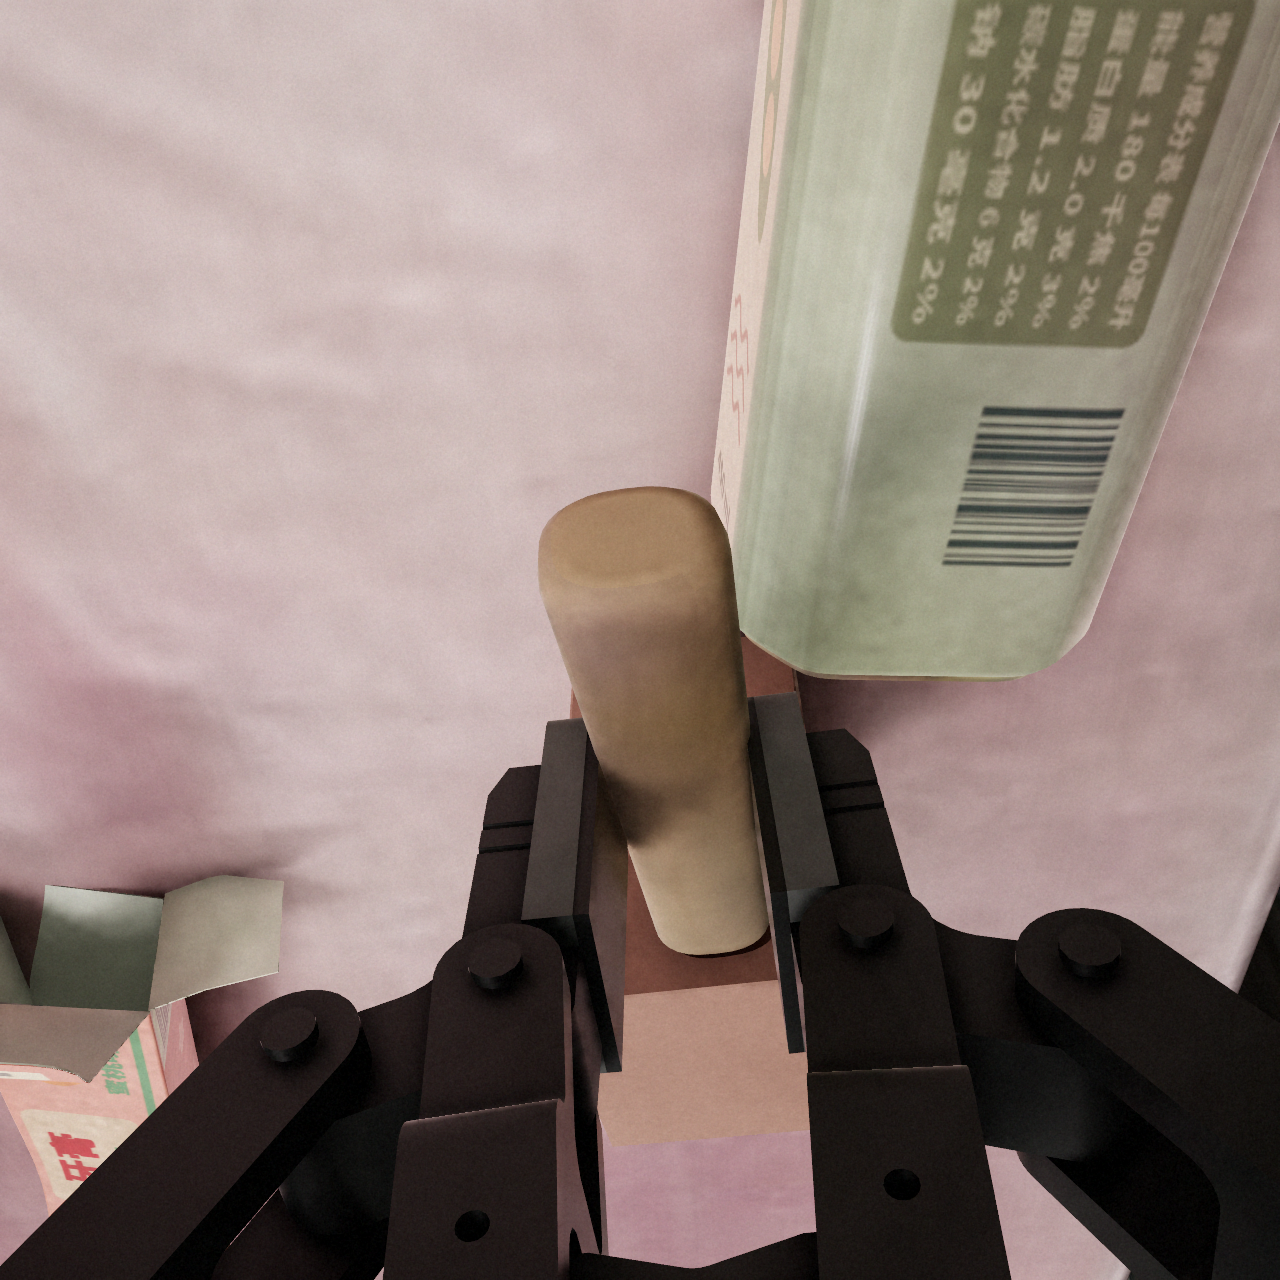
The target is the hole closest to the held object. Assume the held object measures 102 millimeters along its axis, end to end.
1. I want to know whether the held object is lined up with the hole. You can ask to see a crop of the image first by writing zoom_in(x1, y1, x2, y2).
zoom_in(380, 560, 1070, 1250)
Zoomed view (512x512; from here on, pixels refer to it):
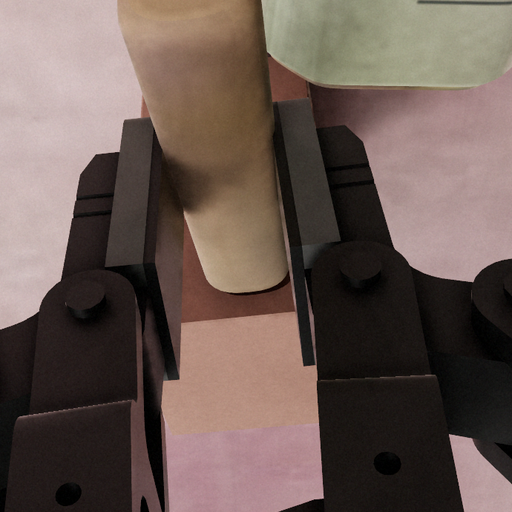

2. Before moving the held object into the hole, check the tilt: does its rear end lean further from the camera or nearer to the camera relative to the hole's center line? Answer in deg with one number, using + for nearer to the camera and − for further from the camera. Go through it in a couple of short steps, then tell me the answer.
If it were straight, the held object would be seen about 36° from end-on
It's seen about 19° from end-on
Its rear end leans 36 - 19 = 17° nearer to the camera, so its leading end points further from the camera
So: 17

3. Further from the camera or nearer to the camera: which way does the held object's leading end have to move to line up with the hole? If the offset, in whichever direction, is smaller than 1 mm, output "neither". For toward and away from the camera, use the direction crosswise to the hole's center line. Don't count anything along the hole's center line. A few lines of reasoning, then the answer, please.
Leading end at (246, 263), hole at (254, 267)
Gap along the axis ≈ 16.9 mm
Pushed straight in, it lands at (258, 307)
Its miss has a component of 40.0 px nearer to the camera
Scale that way ≈ 3.77 px/mm
Offset = 40.0 / 3.77 = 10.6 mm
So: Further

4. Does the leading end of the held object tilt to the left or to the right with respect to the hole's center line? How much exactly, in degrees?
Left, 1°

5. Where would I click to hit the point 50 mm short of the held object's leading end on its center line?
(224, 163)

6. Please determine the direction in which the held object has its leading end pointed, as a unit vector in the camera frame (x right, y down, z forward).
[0.12, 0.51, 0.85]

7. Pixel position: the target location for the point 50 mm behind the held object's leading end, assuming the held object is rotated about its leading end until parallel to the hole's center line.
(201, 96)
